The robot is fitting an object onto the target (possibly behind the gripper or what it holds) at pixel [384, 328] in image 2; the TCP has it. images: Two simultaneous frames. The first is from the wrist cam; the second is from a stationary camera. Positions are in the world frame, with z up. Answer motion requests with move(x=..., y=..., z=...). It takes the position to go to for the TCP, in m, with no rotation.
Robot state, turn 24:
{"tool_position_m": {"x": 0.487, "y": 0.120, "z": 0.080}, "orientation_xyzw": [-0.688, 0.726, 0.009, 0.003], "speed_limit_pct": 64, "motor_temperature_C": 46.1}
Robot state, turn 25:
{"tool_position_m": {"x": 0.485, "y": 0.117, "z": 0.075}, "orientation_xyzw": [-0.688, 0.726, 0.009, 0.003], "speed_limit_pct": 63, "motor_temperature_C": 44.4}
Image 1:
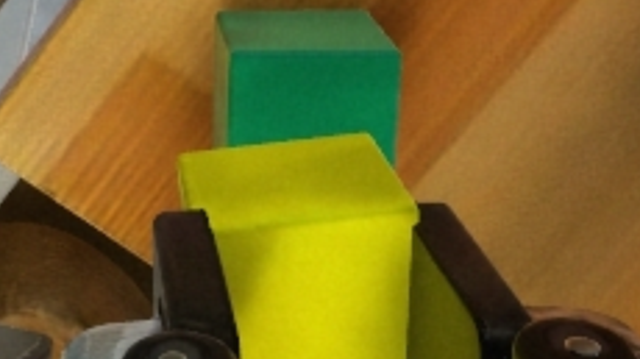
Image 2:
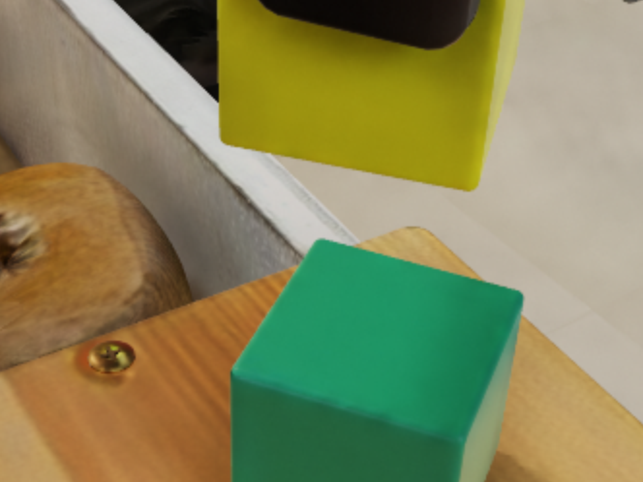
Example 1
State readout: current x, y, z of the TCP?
{"x": 0.485, "y": 0.117, "z": 0.075}
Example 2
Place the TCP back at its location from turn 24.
move(x=0.487, y=0.120, z=0.080)
